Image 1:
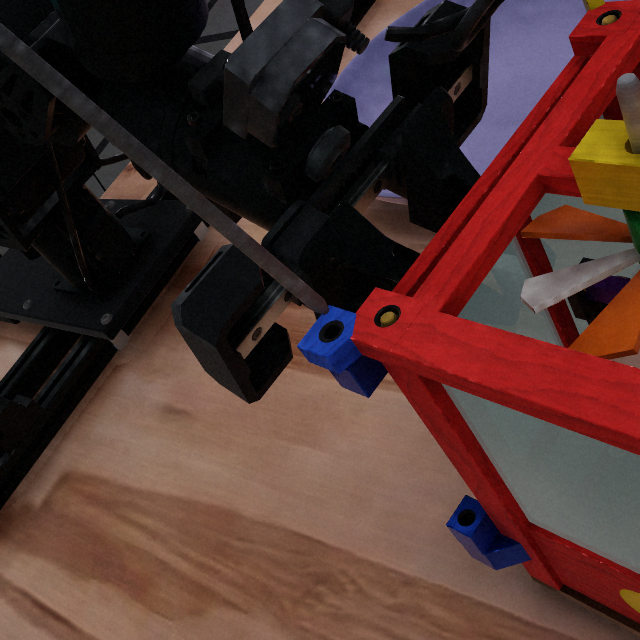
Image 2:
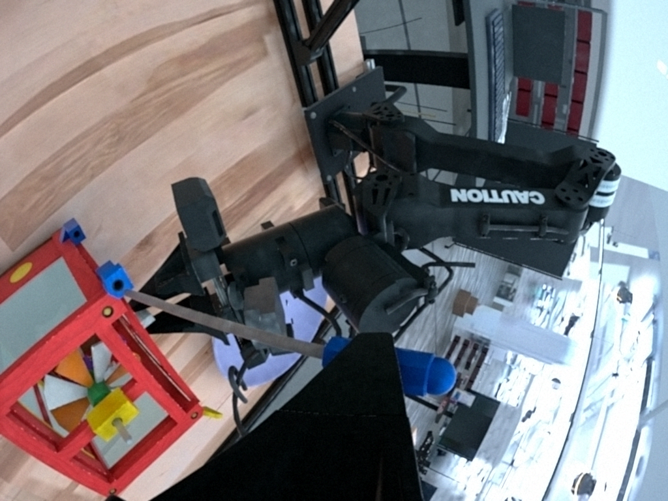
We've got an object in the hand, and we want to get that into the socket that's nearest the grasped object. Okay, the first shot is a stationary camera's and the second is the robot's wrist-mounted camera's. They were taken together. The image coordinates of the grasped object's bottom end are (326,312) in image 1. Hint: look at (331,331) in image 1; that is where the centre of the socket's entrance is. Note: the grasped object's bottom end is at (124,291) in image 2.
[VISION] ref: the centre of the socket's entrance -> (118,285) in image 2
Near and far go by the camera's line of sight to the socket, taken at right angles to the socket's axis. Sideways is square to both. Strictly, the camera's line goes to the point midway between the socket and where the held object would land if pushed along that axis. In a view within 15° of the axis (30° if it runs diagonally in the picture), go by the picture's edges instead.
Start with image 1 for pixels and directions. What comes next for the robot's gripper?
Swing the object's back end 12° to the right and 8° toward the viewer, pivoting on its leading end. Move the object 2.2 mm to the left and 2.2 mm toward the viewer. Then guide it straight in.
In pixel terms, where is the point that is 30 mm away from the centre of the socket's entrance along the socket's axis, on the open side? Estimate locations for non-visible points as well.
(278,259)
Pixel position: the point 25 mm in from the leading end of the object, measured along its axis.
(264,259)
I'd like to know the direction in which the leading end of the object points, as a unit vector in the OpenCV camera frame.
[0.66, 0.55, 0.51]
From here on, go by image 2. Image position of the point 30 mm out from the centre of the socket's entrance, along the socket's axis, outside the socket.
(137,307)
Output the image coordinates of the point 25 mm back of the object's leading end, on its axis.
(145,299)
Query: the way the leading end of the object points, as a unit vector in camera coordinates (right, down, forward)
[-0.88, -0.07, 0.47]
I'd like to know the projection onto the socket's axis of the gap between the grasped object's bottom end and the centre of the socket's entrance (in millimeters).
4.8 mm
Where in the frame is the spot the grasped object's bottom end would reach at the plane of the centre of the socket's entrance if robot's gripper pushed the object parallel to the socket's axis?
(121,288)
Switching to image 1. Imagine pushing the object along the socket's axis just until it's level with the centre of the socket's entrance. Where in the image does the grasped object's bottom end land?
(334,322)
